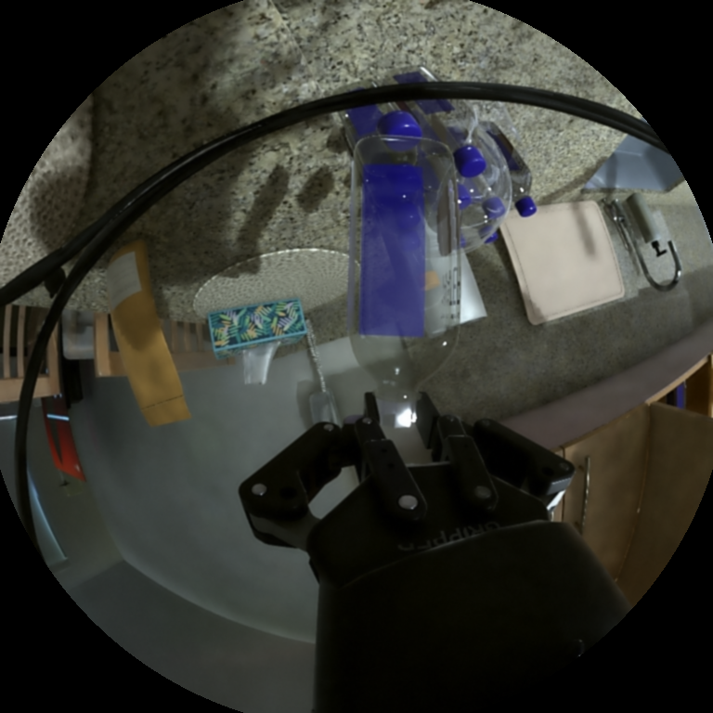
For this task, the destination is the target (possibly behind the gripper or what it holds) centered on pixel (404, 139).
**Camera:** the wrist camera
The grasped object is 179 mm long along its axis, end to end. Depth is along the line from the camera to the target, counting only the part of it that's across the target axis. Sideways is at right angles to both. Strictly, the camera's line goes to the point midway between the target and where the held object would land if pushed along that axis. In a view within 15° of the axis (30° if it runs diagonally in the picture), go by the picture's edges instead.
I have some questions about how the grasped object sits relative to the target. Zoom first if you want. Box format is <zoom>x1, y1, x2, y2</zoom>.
<zoom>300, 70, 500, 270</zoom>
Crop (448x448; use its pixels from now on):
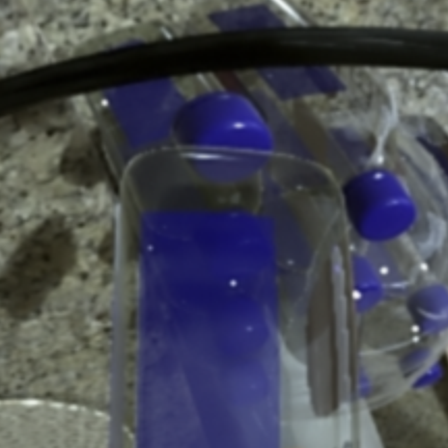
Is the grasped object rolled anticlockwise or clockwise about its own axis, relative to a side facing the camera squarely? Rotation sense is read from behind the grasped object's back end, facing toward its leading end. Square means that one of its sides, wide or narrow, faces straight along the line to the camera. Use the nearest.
Clockwise
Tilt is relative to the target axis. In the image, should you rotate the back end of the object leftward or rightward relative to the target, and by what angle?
Rightward, 20°
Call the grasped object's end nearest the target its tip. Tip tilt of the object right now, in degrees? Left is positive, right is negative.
-20°
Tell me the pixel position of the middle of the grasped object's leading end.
(224, 196)
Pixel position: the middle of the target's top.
(234, 156)
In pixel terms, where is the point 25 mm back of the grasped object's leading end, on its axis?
(227, 261)
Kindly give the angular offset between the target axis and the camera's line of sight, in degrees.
45
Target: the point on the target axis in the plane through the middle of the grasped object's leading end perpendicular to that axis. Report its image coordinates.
(256, 193)
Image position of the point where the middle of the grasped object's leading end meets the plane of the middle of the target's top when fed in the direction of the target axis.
(203, 159)
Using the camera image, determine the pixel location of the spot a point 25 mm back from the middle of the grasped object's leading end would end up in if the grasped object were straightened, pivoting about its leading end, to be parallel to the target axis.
(254, 252)
